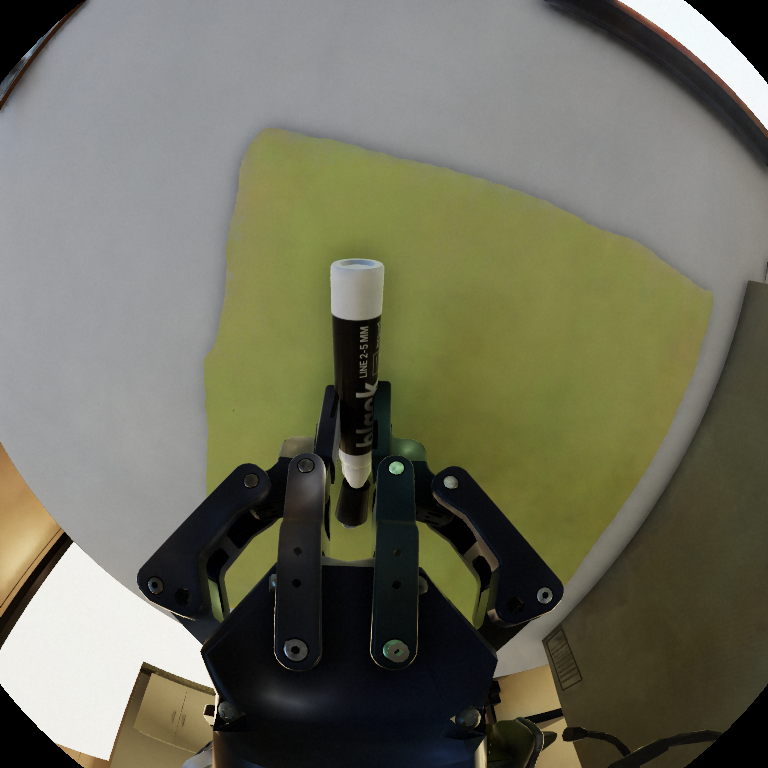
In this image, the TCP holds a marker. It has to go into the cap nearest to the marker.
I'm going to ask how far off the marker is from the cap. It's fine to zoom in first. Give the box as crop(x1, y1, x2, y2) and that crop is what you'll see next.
crop(290, 390, 410, 510)
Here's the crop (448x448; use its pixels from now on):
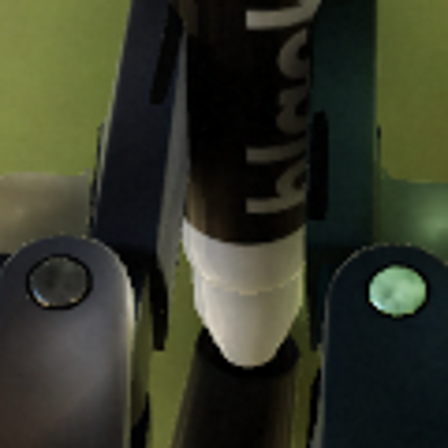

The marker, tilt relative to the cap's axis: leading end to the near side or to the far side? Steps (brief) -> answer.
If it were straight, the marker would be seen about 54° from end-on
It's seen about 40° from end-on
Its rear end leans 54 - 40 = 14° to the near side, so its leading end points to the far side
Answer: Far side

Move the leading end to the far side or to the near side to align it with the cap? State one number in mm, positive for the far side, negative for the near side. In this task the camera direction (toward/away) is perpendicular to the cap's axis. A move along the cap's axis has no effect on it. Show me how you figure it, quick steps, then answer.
Leading end at [248, 344], cap at [247, 348]
Gap along the axis ≈ 3.0 mm
Pushed straight in, it lands at [246, 361]
Its miss has a component of 13.0 px to the near side
Scale that way ≈ 4.18 px/mm
Offset = 13.0 / 4.18 = 3.1 mm
Answer: +3.1
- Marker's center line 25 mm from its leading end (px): [247, 216]
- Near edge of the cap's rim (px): [242, 379]
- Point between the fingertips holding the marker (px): [249, 28]
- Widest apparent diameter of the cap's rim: 103 px
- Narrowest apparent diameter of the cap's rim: 60 px
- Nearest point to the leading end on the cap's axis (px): [250, 331]
